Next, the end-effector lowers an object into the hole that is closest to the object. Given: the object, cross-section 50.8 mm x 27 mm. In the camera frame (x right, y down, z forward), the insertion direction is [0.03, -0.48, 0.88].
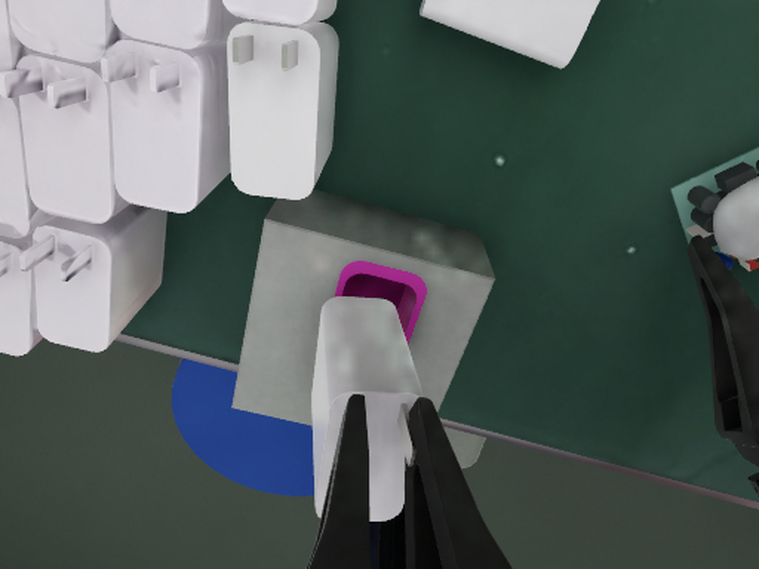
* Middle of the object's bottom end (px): [352, 356]
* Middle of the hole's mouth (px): [367, 334]
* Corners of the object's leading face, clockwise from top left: [323, 294], [399, 299], [378, 410], [309, 408]
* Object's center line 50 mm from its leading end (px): [368, 460]
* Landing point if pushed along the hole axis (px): [355, 335]
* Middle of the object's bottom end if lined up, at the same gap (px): [365, 355]
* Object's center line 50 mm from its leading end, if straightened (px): [338, 461]
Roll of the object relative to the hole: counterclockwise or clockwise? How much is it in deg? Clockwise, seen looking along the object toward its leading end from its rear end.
Counterclockwise, 6.5°
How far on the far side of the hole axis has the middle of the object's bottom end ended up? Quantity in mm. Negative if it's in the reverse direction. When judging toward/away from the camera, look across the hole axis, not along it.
1.0
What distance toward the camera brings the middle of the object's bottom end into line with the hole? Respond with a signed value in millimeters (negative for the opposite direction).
1.0
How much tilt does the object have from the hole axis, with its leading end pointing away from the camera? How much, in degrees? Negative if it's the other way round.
1.1
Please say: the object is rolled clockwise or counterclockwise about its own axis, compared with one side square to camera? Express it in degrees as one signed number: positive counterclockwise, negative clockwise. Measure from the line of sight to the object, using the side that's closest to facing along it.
-14.3
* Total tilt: 9.8°
